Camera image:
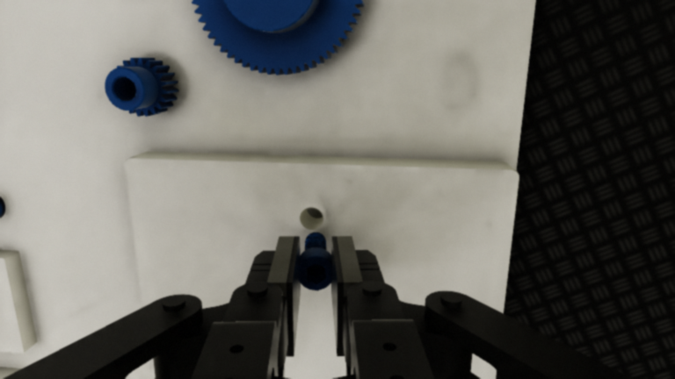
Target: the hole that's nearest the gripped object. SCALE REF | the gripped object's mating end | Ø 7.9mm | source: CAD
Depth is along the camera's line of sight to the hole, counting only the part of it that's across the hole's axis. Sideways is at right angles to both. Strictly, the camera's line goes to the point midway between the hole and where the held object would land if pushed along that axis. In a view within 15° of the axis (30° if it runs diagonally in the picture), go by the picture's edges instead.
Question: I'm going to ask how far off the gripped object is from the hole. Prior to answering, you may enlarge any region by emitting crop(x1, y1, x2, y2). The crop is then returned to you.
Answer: crop(250, 190, 360, 300)
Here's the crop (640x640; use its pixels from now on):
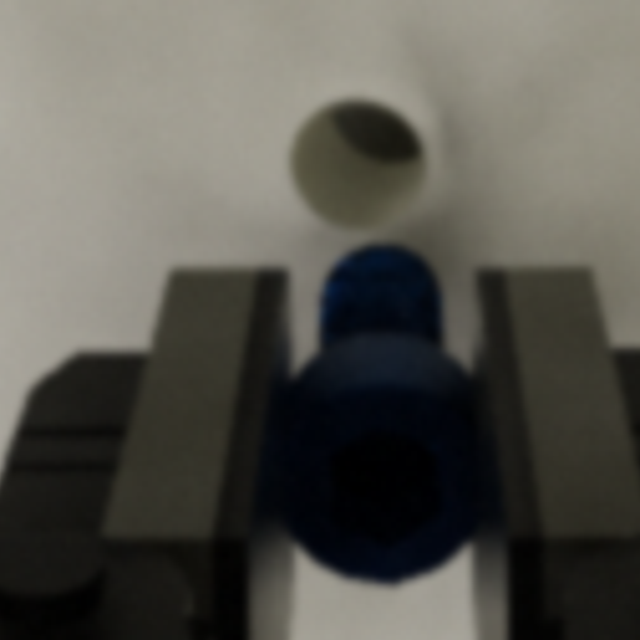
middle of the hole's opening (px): (358, 165)
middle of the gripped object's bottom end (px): (380, 297)
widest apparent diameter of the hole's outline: 135 px
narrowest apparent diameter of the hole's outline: 124 px
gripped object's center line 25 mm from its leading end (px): (382, 464)
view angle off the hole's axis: 21.9°
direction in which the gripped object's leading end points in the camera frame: [-0.05, -0.27, 0.96]
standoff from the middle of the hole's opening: 3.7 mm
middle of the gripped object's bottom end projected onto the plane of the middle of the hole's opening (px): (389, 275)
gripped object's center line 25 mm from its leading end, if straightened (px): (309, 463)

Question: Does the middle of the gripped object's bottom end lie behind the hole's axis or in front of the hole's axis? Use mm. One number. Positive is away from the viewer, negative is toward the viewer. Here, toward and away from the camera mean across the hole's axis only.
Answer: 6.2

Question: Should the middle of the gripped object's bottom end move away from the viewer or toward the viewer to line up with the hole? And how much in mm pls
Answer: toward, 6.2 mm

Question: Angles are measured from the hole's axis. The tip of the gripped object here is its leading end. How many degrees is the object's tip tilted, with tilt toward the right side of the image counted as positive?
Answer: -8.8°

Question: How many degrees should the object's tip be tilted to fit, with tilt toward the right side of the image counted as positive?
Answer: 8.8°

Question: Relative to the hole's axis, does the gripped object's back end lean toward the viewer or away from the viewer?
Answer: toward

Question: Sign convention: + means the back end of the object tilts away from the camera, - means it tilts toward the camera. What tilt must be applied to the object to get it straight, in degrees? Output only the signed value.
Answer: +4.1
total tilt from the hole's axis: 9.7°
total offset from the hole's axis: 8.0 mm
